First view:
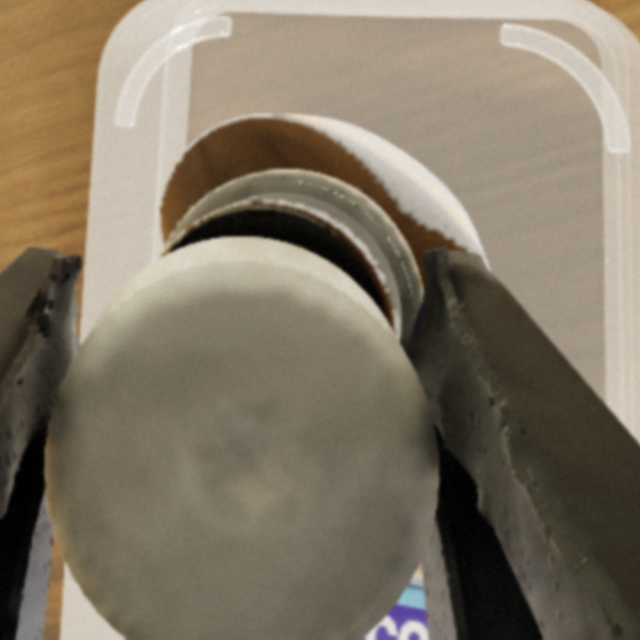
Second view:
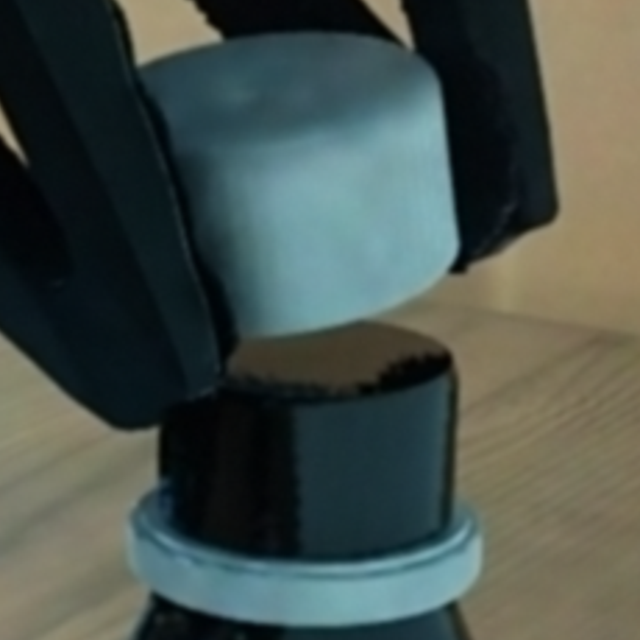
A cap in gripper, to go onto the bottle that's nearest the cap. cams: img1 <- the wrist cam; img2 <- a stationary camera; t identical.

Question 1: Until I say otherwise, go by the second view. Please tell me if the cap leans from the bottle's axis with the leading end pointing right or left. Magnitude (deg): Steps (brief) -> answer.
Leading end at [276, 264]
10 mm back along its center line: [262, 151]
If it were straight, that would be at [279, 146]
The difference has a component of 16.6 px left
At about 12.13 px/mm, that's 16.6 / 12.13 = 1.4 mm
Its tail end leans asin(1.4 / 10) = 8° that way, so its leading end points right
So: 8° right
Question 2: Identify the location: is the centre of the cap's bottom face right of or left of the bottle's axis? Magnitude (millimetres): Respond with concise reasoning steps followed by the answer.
Leading end at [276, 264], bottle at [309, 353]
Gap along the axis ≈ 6.4 mm
Pushed straight on, it lands at [275, 338]
Its miss has a component of 34.9 px left
Scale that way ≈ 11.94 px/mm
Offset = 34.9 / 11.94 = 2.9 mm
So: 2.9 mm left
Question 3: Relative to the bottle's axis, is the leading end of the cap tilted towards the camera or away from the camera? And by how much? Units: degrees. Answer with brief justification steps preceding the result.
If it were straight, the cap would be seen about 75° from end-on
It's seen about 68° from end-on
Its tail end leans 75 - 68 = 7° towards the camera, so its leading end points away from the camera
So: 7° away
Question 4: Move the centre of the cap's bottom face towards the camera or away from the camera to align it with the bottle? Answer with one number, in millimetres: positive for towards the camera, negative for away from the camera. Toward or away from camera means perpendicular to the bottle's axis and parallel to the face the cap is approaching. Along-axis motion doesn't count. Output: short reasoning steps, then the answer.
The second view: leading end at [276, 264], bottle at [309, 353]
The first view: leading end at [242, 412], bottle at [261, 337]
Let g be the gap along the axis, d the offset away from the second view's camera, and s the offset to the right in the second view
s ≈ -2.9 mm
In the second view it looks 7.3 mm out along the axis: 0.96 g + 0.28 d = 7.3
In the first view it looks 5.8 mm out along the axis: 0.26 g + 0.96 d - 0.02 s = 5.8
Solving: g = 6.4 mm, d = 4.3 mm
So: 4.3
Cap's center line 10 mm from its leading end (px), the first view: [241, 447]
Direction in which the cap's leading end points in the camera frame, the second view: [0.13, 0.88, 0.45]
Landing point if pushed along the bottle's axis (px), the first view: [255, 393]
